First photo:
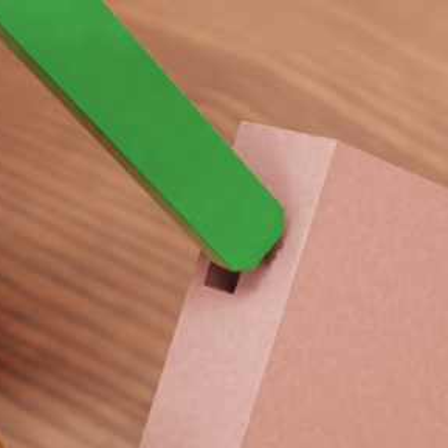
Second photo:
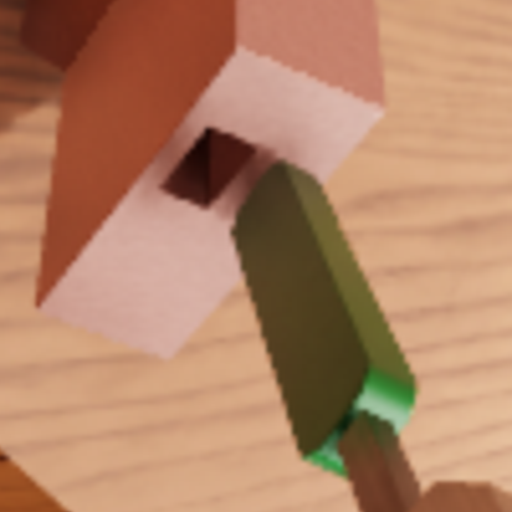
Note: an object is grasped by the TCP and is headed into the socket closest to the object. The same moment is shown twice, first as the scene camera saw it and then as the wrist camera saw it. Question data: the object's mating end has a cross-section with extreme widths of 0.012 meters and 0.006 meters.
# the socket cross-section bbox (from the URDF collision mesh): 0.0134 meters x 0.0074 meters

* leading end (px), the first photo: (258, 246)
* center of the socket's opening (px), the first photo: (231, 248)
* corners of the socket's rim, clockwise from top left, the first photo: (229, 201), (260, 210), (233, 295), (203, 284)
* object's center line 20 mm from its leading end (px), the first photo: (176, 157)
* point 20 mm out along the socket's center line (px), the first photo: (131, 215)
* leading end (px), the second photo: (271, 199)
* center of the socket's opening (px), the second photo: (208, 168)
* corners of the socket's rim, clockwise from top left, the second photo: (208, 125), (260, 146), (207, 210), (157, 190)
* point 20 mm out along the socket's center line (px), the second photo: (205, 284)
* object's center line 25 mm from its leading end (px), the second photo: (302, 278)
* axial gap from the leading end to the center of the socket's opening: 2.5 mm
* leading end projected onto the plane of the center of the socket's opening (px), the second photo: (271, 185)
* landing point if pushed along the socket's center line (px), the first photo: (270, 250)

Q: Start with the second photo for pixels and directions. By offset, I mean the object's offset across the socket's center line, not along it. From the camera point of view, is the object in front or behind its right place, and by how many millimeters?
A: Behind, 3.0 mm

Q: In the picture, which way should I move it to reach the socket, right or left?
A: left

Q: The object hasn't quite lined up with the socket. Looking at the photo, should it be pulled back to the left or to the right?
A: It should be pulled back to the left.

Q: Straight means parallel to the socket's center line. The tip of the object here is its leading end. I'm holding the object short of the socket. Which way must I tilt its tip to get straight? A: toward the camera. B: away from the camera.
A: A

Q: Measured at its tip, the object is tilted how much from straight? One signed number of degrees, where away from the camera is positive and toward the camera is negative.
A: +23.8°

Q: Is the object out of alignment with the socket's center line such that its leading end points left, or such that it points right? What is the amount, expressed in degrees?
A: 7.1 degrees left

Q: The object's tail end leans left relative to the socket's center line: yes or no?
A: no
